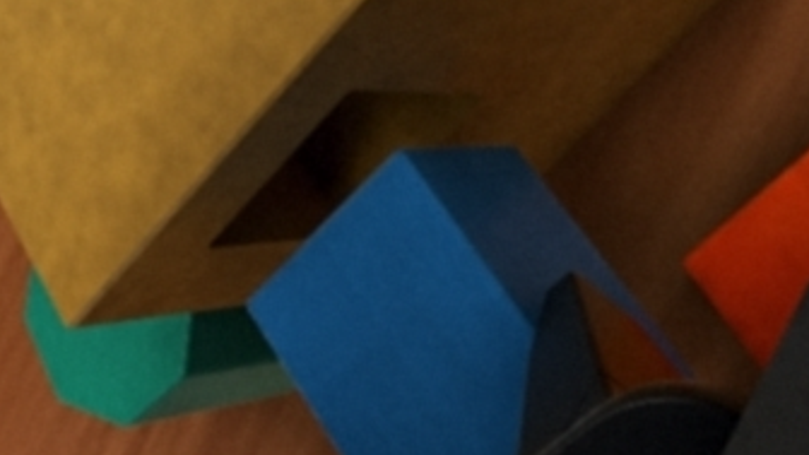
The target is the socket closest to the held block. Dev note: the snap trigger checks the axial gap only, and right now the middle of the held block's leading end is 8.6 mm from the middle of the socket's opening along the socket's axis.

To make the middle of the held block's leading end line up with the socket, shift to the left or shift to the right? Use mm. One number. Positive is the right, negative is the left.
0
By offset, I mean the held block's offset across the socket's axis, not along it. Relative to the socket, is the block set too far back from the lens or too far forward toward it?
Too far forward toward the lens, 2 mm.
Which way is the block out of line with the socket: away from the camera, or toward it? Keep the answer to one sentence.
It is out of line toward the camera.
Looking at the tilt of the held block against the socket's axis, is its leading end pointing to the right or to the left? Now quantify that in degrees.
Left, 1 degree
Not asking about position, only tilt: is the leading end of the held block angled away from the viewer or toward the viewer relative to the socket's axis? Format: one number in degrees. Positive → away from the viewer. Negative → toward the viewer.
-3
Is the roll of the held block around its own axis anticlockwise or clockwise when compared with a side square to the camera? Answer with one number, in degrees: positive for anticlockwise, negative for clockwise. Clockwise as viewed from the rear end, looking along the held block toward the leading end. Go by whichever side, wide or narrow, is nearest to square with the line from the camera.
27
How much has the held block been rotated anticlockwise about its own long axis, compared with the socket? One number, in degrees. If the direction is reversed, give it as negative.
-3
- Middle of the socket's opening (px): (351, 168)
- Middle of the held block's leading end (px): (383, 219)
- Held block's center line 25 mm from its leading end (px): (507, 394)
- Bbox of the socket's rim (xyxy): [205, 89, 487, 248]
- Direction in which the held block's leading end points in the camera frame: [-0.54, -0.70, 0.46]
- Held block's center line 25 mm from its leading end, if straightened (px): (503, 395)
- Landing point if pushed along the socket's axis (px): (346, 164)
